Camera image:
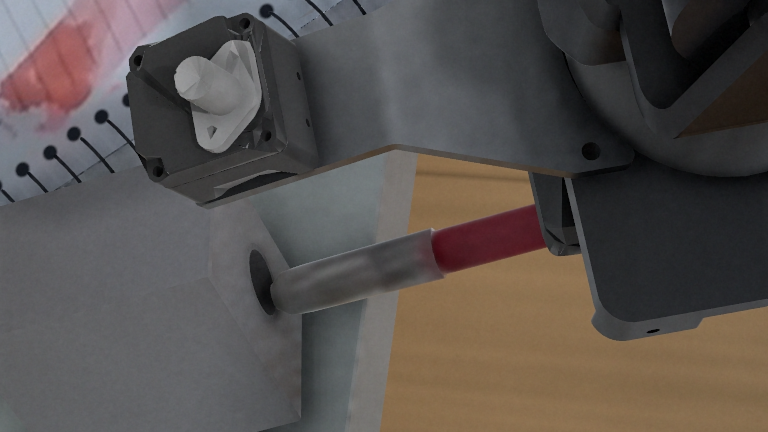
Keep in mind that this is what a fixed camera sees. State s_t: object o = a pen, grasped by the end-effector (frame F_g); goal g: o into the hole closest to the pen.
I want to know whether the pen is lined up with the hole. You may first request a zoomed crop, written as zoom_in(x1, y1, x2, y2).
zoom_in(200, 180, 430, 410)
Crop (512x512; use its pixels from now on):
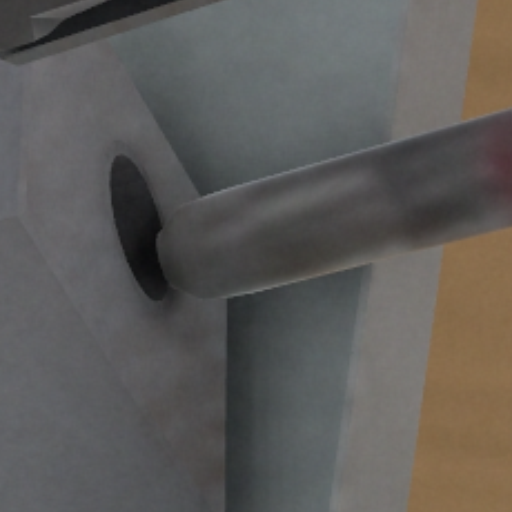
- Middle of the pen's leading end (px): [162, 261]
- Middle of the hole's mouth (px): [139, 227]
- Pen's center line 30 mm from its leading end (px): [432, 188]
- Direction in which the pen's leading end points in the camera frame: [-0.94, 0.26, 0.23]
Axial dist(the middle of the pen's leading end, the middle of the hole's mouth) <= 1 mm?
Yes
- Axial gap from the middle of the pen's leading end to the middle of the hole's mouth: 0.7 mm
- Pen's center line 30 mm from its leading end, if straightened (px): [432, 187]
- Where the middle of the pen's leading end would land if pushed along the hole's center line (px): [156, 263]
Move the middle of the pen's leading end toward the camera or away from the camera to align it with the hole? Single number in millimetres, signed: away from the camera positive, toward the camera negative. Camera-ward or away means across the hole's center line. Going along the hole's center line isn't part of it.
-2.4
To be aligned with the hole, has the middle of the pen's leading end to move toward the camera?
Yes
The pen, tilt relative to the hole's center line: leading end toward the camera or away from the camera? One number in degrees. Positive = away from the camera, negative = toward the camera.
0
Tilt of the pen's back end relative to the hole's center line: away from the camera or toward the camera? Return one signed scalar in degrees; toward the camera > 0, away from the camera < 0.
0
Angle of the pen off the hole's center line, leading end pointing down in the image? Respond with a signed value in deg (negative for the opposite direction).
0
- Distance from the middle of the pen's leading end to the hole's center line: 4.7 mm
